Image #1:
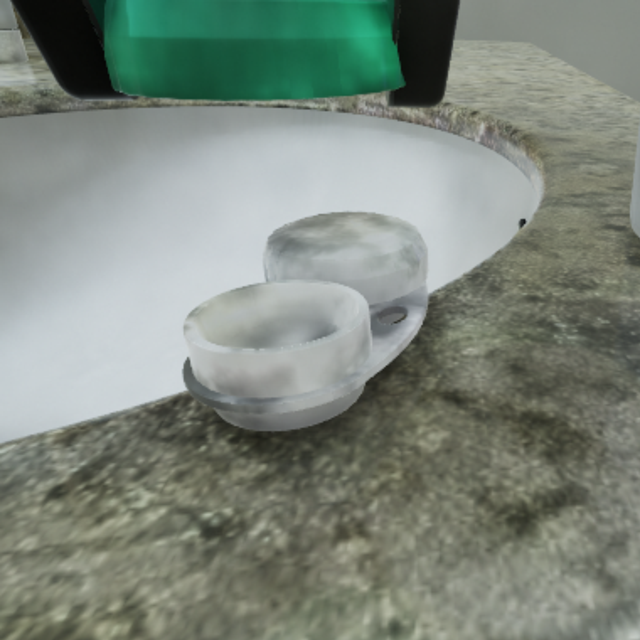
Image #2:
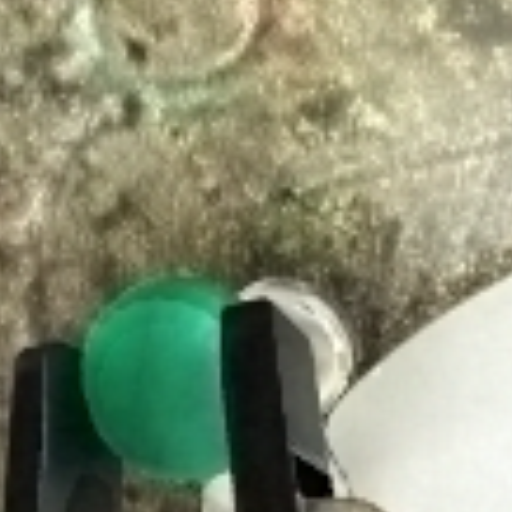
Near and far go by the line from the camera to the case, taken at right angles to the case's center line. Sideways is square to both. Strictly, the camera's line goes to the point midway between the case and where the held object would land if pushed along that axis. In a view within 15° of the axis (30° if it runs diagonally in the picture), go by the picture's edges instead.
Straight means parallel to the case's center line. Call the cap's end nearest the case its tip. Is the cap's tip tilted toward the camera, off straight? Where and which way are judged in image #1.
Yes.

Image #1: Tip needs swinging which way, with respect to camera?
Away from the camera.

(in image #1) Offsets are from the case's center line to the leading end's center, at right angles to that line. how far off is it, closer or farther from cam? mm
closer, 12.1 mm

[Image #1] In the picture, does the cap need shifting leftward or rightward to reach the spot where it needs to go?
It needs shifting leftward.
